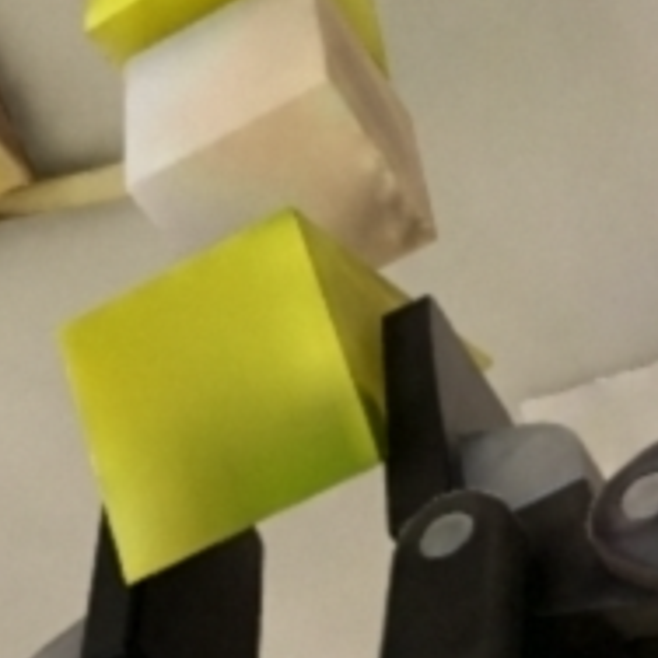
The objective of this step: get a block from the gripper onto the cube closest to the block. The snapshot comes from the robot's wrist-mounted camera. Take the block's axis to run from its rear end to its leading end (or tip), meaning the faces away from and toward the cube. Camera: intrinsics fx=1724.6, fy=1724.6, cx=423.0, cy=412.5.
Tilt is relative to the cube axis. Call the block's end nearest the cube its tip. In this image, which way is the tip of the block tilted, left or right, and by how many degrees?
Left, 11 degrees
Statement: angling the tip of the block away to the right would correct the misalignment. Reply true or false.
true
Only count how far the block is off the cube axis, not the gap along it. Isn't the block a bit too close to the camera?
No
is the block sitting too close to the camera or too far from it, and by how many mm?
too far from the camera, 7 mm
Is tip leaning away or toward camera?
toward
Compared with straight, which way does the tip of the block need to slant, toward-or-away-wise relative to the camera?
Away from the camera
